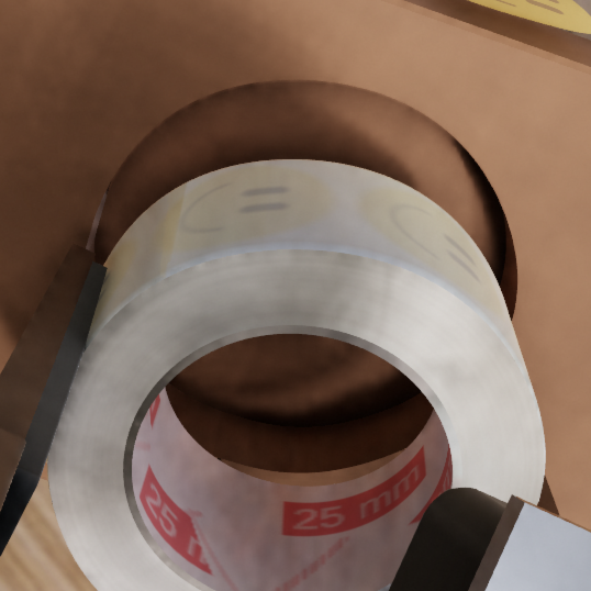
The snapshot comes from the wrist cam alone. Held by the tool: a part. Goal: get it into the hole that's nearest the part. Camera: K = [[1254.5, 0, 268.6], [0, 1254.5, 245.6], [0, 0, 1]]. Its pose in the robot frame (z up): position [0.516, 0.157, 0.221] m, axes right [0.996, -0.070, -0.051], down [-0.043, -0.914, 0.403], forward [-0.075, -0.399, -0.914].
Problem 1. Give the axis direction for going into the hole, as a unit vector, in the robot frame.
[0.00, 0.00, -1.00]
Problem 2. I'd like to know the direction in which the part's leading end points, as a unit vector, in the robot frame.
[-0.01, 0.03, -1.00]
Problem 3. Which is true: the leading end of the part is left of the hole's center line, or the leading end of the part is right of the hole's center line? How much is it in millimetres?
0.4 mm right
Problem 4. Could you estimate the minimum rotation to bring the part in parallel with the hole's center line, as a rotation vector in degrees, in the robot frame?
[-2, 0, 0]
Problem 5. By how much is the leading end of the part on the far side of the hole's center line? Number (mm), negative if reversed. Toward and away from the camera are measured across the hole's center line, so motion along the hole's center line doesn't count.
5.2
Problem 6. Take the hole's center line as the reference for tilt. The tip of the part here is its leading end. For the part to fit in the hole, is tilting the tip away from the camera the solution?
Yes
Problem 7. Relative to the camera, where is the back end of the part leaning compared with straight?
Away from the camera
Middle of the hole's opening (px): (295, 289)
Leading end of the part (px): (292, 359)
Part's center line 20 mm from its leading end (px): (288, 432)
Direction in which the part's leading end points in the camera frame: [0.04, -0.43, 0.90]
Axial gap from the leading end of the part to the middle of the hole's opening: 14.1 mm
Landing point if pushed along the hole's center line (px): (295, 317)
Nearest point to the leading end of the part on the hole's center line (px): (292, 329)
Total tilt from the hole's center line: 2 deg
